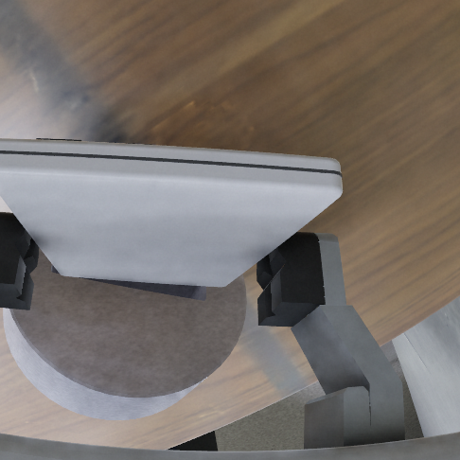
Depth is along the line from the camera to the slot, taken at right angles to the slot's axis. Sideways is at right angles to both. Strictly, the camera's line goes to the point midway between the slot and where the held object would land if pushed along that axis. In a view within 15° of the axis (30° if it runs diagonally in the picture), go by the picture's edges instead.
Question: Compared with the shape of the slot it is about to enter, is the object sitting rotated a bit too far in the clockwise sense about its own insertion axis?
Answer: No

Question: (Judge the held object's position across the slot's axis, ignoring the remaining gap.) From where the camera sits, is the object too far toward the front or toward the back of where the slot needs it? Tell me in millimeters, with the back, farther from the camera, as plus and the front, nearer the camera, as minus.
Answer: -12.5 mm

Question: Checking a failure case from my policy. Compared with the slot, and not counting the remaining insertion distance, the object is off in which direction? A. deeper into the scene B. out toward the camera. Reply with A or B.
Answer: B

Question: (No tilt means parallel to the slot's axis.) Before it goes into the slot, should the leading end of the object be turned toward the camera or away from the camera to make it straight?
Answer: toward

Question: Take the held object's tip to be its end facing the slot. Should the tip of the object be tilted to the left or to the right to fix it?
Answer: The tip should be tilted to the left.

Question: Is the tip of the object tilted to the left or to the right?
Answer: The tip is tilted to the right.
